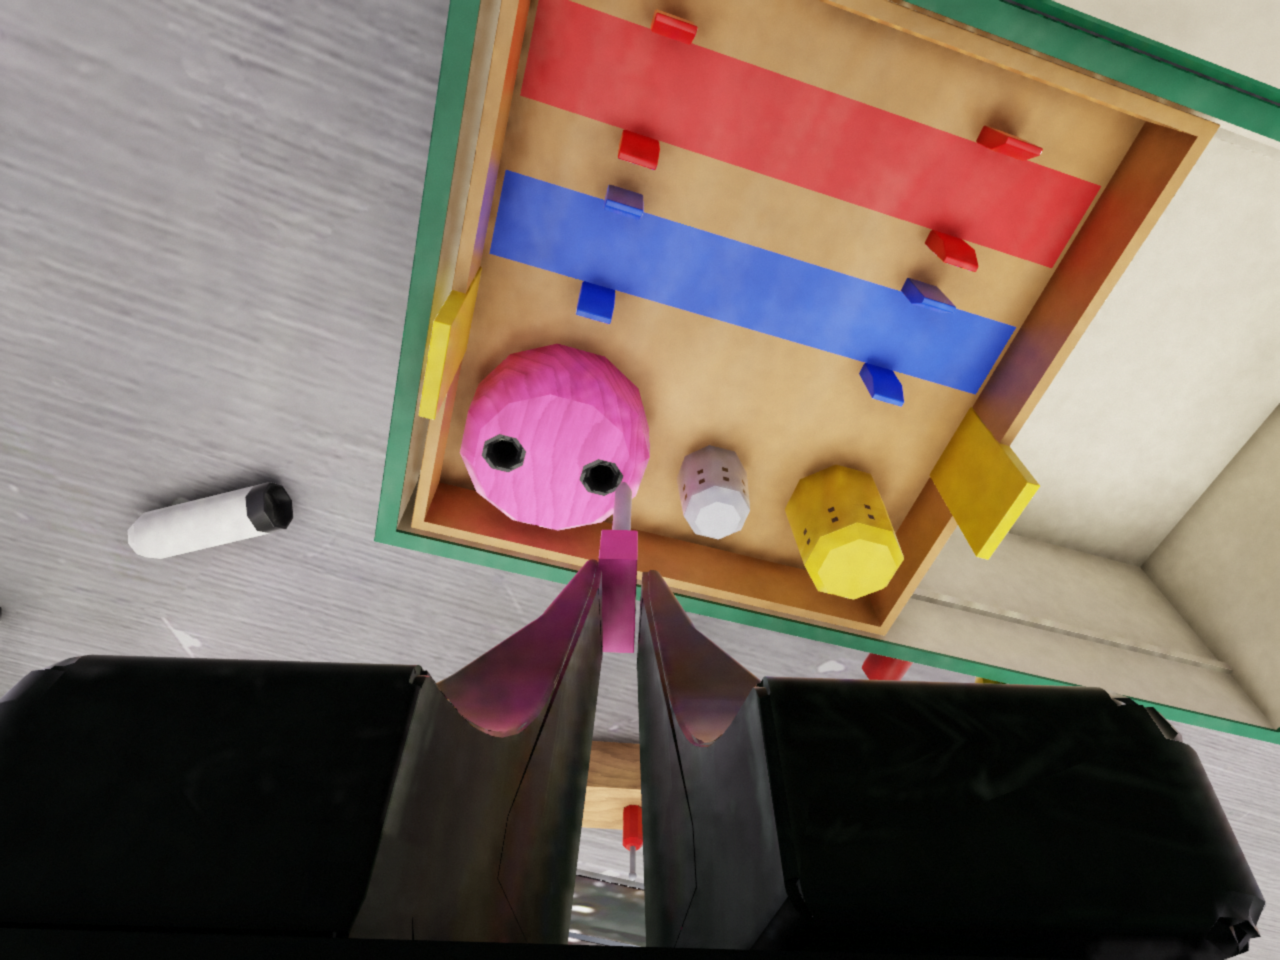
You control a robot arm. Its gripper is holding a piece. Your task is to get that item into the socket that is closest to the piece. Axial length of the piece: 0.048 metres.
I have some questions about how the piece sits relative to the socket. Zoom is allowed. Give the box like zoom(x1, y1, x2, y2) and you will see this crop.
zoom(560, 460, 690, 590)
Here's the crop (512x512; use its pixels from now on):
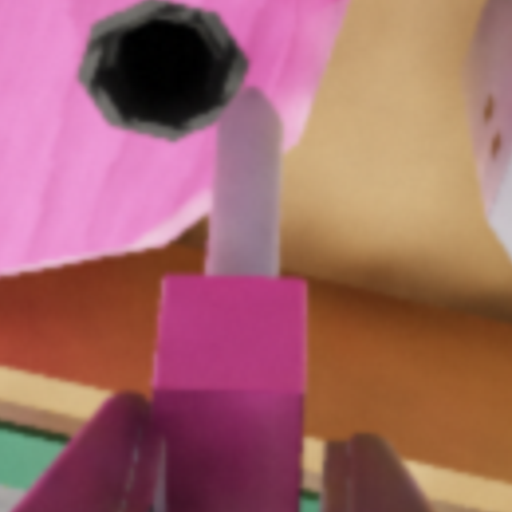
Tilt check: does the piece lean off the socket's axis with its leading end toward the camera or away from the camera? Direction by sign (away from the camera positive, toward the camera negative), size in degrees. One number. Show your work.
If it were straight, the piece would be seen about 34° from end-on
It's seen about 29° from end-on
Its tail end leans 34 - 29 = 5° toward the camera, so its leading end points away from the camera
Answer: 5
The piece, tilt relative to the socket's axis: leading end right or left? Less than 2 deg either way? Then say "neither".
neither
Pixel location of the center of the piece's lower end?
(252, 96)
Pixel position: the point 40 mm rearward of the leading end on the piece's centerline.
(229, 482)
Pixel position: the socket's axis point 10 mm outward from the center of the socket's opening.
(156, 163)
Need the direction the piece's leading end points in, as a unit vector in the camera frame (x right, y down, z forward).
[0.01, -0.47, 0.88]
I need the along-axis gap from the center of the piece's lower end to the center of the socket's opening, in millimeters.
1.9 mm
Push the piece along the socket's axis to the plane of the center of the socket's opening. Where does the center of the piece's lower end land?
(252, 79)
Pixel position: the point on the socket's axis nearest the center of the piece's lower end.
(161, 87)
